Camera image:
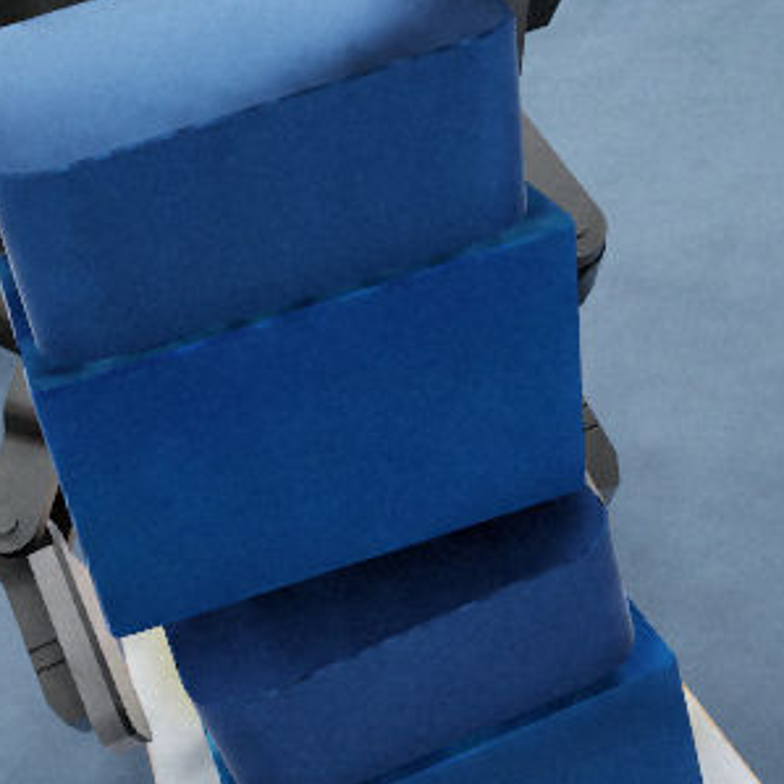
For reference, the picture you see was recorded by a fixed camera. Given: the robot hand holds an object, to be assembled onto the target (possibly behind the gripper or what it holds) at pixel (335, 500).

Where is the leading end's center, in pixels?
[278, 437]

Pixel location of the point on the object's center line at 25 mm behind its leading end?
[247, 286]

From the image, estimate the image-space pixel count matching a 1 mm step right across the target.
7.1

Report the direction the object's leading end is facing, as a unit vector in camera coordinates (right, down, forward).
[0.24, 0.79, 0.57]

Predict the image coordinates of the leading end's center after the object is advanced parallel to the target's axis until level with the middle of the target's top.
[293, 474]

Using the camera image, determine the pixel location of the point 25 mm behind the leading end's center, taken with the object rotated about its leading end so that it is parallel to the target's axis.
[221, 298]

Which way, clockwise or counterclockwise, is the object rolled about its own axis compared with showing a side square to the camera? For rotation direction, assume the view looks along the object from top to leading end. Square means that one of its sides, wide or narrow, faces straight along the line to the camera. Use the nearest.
counterclockwise

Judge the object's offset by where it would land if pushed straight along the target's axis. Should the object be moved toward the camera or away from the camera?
toward the camera

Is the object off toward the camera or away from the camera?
away from the camera

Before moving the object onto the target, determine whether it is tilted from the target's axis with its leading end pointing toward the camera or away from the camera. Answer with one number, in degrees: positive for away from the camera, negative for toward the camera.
-2

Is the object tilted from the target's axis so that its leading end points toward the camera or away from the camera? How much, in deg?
2 deg toward

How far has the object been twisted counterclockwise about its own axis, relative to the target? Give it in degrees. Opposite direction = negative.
+1
